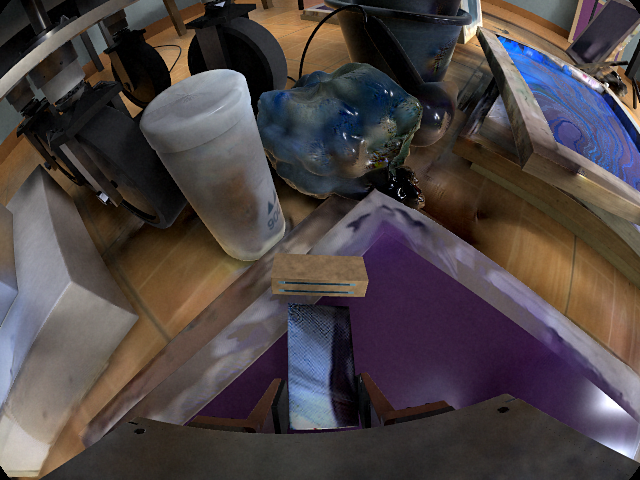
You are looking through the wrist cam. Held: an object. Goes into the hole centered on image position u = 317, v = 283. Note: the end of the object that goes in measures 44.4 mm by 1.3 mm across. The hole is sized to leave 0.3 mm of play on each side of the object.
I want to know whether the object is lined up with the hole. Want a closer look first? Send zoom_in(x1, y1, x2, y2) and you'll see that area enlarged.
zoom_in(200, 260, 420, 480)
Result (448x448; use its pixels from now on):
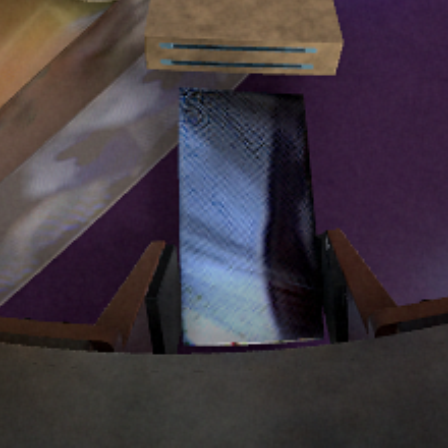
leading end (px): (241, 90)
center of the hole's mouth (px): (238, 48)
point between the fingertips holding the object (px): (249, 278)
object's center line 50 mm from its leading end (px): (249, 227)
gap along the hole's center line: 0.33 cm
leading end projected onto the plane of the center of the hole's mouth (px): (241, 83)
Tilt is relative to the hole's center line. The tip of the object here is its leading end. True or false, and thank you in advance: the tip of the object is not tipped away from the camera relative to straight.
True
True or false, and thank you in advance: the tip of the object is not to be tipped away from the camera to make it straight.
False
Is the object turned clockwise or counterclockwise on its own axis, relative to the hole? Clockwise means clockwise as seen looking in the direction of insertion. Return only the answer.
clockwise
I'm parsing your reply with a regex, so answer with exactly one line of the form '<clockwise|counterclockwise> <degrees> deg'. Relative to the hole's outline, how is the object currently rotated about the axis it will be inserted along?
clockwise 4 deg
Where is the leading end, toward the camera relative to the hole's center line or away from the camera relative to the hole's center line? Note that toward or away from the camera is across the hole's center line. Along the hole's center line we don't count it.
away
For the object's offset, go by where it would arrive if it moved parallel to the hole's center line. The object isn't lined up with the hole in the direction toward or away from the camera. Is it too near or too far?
Too far
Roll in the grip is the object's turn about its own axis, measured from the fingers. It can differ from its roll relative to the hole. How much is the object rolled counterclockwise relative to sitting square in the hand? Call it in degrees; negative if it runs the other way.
-11
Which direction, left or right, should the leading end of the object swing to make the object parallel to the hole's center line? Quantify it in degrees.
right, 1 degree
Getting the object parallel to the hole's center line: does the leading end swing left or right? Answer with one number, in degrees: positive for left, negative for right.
-1
